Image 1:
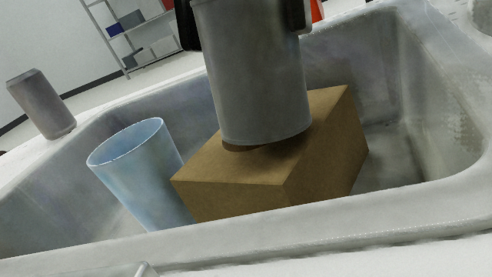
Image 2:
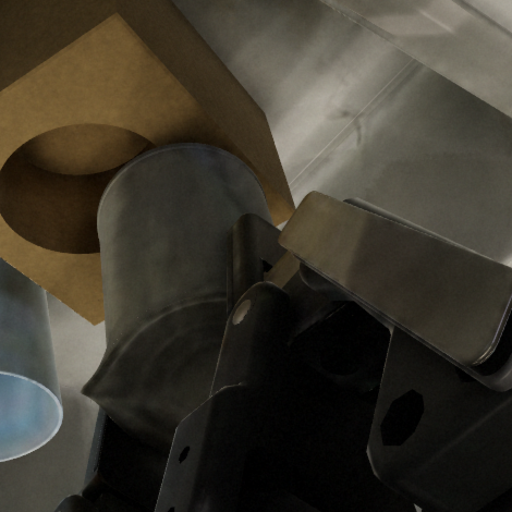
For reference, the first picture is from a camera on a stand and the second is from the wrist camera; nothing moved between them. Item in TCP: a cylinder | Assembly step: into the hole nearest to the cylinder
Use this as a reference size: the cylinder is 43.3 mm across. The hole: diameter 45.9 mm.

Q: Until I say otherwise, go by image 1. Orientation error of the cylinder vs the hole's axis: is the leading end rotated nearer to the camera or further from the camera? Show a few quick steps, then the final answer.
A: If it were straight, the cylinder would be seen about 66° from end-on
It's seen about 71° from end-on
Its back end leans 71 - 66 = 5° further from the camera, so its leading end points nearer to the camera
So: Nearer
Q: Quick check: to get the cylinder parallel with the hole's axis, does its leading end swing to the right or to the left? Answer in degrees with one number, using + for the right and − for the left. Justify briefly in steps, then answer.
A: Leading end at (265, 126)
50 mm back along its center line: (244, 17)
If it were straight, that would be at (220, 26)
The difference has a component of 26.6 px to the right
At about 2.4 px/mm, that's 26.6 / 2.4 = 11.1 mm
Its back end leans asin(11.1 / 50) = 13° that way, so its leading end points to the left
So: 13
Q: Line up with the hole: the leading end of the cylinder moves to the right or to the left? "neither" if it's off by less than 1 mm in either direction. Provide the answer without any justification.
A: Left
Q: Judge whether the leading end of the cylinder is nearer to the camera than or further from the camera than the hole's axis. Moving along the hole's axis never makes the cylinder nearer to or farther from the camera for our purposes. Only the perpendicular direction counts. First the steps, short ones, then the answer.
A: Image 1: leading end at (265, 126), hole at (259, 126)
Image 2: leading end at (182, 218), hole at (86, 193)
Let g be the gap along the axis, d the offset away from image 1's camera, and s the offset to the right in image 1
s ≈ 2.8 mm
In image 1 it looks -1.2 mm out along the axis: 0.92 g + 0.4 d = -1.2
In image 2 it looks 23.6 mm across the axis (right is positive): -0.97 d + 0.24 s = 23.6
Solving: g = 9.0 mm, d = -23.6 mm
So: Nearer
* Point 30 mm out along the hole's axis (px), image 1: (237, 77)
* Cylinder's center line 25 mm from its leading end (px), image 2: (194, 275)
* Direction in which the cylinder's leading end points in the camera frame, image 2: [-0.10, -0.49, 0.86]
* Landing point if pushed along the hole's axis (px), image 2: (177, 193)
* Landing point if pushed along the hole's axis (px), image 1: (273, 142)
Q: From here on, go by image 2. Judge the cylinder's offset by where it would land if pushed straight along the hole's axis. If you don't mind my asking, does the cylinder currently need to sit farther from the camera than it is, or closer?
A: closer
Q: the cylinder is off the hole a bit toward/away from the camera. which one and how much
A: away, 4.7 mm
